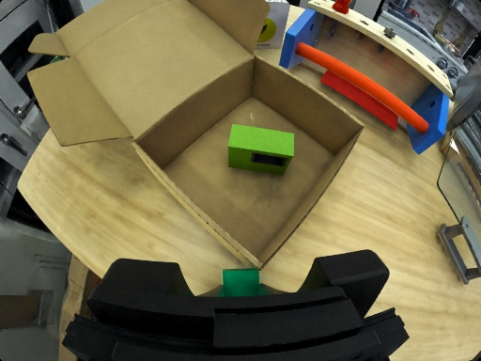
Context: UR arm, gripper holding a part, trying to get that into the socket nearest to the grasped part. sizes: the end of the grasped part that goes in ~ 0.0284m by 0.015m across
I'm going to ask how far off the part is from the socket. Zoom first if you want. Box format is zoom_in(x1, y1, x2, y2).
zoom_in(150, 70, 370, 290)
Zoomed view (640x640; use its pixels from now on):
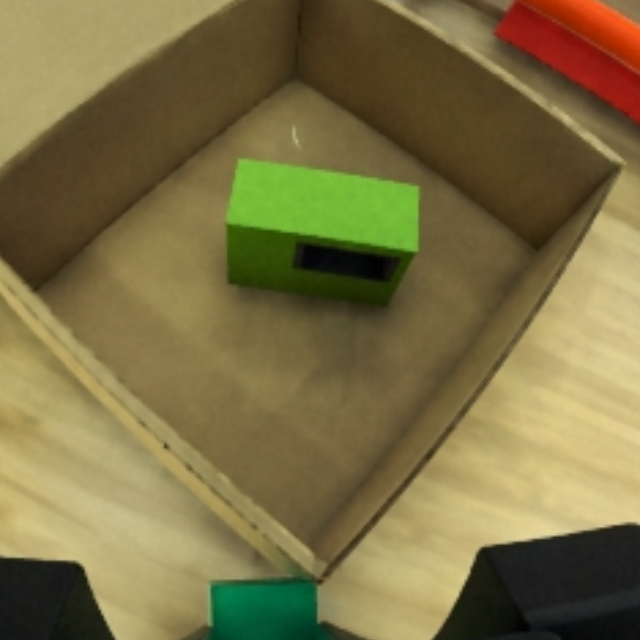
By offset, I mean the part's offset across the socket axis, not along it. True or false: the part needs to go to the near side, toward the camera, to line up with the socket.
False
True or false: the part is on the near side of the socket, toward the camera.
True
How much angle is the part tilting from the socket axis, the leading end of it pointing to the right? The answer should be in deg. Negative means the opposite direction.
-9
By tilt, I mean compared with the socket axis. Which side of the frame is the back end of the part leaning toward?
Right
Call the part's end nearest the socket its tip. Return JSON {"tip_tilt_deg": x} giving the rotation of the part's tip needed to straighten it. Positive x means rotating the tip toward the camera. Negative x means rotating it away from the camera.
{"tip_tilt_deg": -4}
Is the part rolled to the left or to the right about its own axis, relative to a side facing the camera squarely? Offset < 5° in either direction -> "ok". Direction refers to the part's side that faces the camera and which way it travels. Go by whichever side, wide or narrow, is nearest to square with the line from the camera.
right
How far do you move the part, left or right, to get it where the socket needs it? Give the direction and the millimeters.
13 mm right
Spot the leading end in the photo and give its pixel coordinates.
[260, 581]
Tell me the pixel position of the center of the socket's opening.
[345, 263]
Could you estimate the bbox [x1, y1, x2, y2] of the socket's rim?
[299, 244, 392, 279]
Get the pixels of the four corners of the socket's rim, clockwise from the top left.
[304, 244], [392, 258], [382, 279], [299, 267]
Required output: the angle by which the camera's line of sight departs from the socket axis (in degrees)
61°
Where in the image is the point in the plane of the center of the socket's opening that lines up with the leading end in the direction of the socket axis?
[306, 247]
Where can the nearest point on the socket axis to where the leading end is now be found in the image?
[307, 586]
